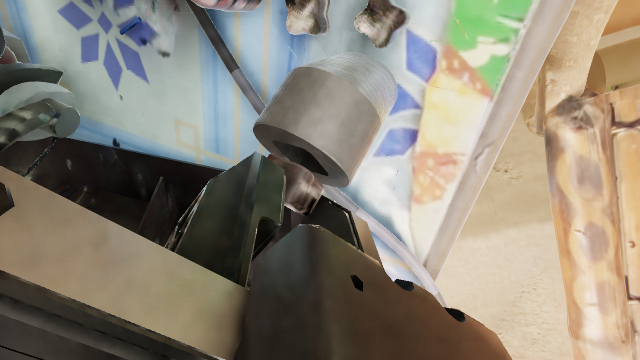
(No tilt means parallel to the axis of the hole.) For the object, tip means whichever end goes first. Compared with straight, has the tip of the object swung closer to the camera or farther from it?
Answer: closer
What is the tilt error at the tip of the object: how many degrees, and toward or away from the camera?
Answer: 4° toward the camera
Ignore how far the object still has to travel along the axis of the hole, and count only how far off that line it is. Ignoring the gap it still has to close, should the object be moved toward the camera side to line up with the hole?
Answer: No
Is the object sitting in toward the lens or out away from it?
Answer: in
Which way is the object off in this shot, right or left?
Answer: It's off to the right.
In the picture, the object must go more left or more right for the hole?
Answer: More left
